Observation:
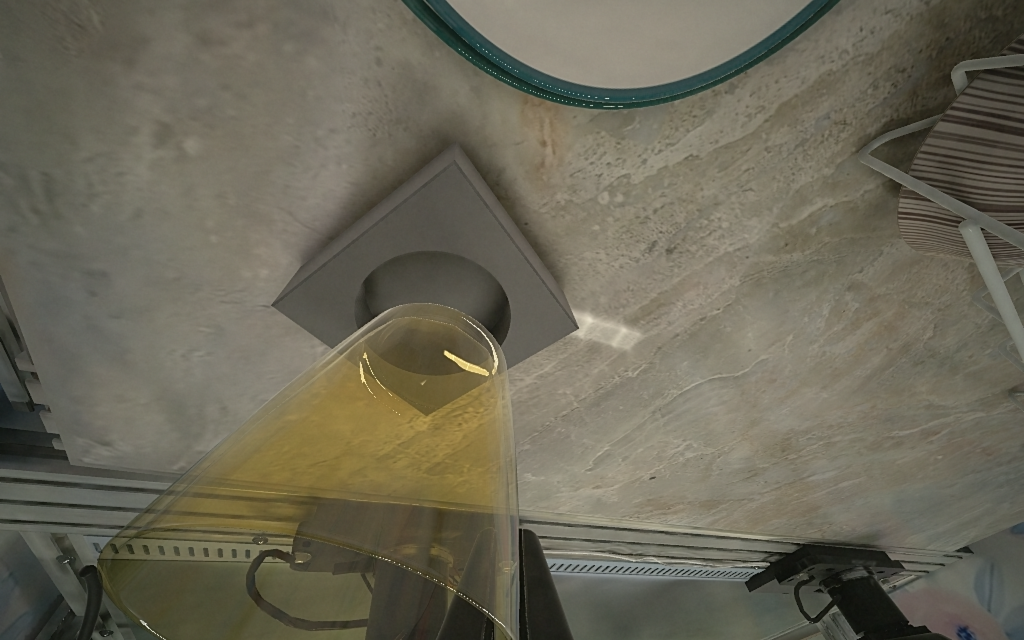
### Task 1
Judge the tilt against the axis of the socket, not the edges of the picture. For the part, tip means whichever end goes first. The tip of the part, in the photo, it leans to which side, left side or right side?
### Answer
right
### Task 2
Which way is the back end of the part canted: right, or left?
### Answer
It's canted left.
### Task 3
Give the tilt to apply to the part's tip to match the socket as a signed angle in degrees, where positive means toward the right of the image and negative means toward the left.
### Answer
-12°
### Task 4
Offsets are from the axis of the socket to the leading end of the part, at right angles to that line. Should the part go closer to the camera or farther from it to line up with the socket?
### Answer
Closer
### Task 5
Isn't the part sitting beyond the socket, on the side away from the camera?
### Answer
Yes
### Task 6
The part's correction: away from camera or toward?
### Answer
Toward the camera.
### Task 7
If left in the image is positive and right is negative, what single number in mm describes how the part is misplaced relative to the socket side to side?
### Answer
-2 mm
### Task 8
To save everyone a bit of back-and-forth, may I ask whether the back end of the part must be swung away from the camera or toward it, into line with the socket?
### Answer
Away
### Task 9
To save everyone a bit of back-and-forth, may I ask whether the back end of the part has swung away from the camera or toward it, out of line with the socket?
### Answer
Toward
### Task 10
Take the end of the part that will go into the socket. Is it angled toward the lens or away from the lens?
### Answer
Away from the lens
